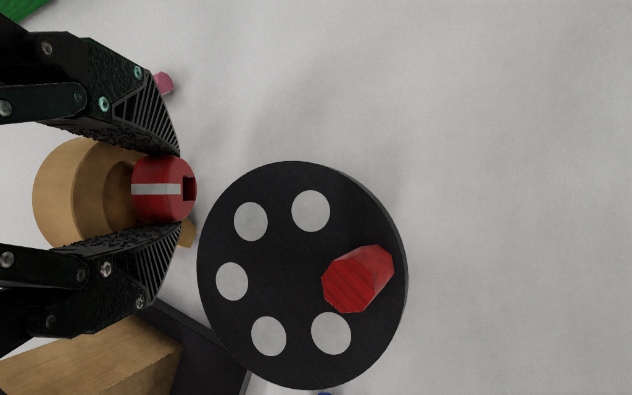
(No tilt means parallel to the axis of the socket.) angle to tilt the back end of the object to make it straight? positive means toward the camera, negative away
+14°
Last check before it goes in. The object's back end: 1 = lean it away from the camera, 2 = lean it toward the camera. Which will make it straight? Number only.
2
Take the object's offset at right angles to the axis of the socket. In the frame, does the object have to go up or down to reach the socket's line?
It has to go down in the frame.
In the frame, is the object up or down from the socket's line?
It's up from the line in the frame.
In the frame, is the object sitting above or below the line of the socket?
Above
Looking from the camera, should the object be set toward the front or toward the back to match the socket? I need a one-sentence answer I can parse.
It should be set toward the front.
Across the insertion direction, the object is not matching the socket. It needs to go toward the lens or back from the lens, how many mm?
Toward the lens, 3 mm.
